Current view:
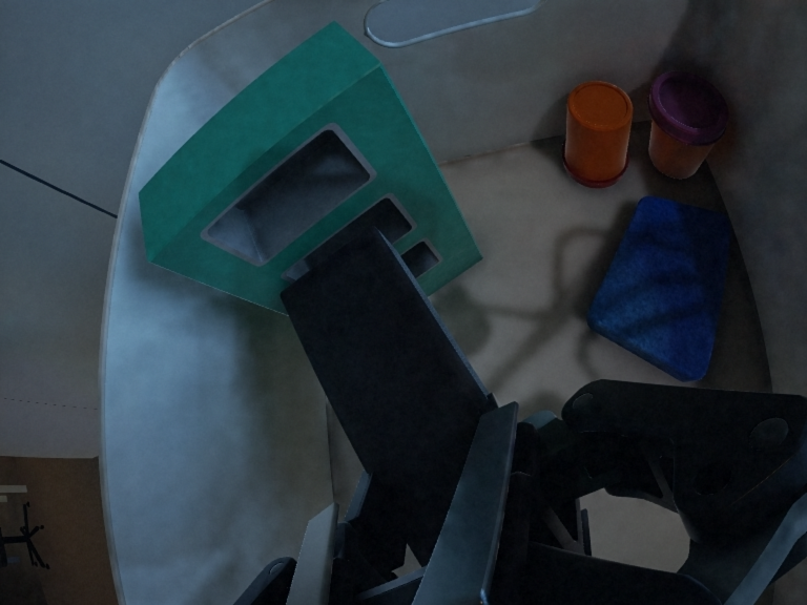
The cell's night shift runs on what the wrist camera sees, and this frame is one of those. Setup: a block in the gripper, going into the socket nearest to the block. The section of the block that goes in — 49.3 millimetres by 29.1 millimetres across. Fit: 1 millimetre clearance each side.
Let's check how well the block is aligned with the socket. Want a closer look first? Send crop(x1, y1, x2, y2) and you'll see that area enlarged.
crop(140, 120, 600, 580)
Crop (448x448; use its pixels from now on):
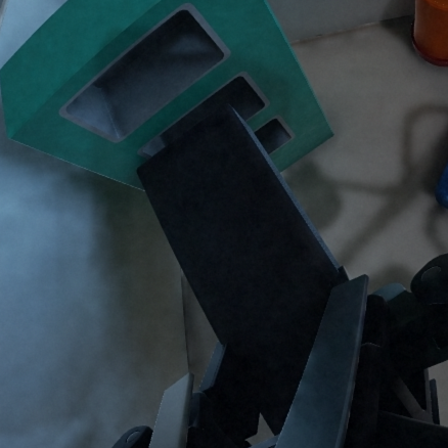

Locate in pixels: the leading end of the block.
[193, 145]

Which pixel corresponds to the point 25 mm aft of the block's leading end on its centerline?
[218, 190]

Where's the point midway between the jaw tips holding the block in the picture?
[294, 324]

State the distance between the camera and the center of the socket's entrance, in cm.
17.1 cm

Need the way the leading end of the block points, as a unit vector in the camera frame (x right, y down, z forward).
[-0.49, -0.79, 0.38]

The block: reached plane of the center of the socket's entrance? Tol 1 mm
Yes

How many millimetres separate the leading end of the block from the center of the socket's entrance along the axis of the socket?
1 mm

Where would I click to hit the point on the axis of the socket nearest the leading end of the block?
[206, 127]

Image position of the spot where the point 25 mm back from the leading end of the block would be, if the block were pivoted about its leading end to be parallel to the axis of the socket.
[217, 190]

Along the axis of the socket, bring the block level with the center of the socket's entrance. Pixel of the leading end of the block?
[192, 144]

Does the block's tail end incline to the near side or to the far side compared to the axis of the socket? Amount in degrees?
0°

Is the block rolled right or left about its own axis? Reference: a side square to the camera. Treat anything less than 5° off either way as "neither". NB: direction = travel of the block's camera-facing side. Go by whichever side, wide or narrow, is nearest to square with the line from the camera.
Left

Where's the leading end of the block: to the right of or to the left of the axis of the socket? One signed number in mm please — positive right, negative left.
-9

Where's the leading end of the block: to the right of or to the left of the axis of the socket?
Left

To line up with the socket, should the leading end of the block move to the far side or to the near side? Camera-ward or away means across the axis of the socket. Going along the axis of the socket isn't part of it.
Near side

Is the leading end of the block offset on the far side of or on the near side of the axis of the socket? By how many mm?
7 mm to the far side

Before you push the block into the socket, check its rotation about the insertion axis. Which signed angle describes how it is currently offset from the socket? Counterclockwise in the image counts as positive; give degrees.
-2°

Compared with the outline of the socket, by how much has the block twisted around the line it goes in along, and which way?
Clockwise, 2°.

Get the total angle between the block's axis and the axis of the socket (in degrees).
1

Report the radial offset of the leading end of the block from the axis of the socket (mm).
12
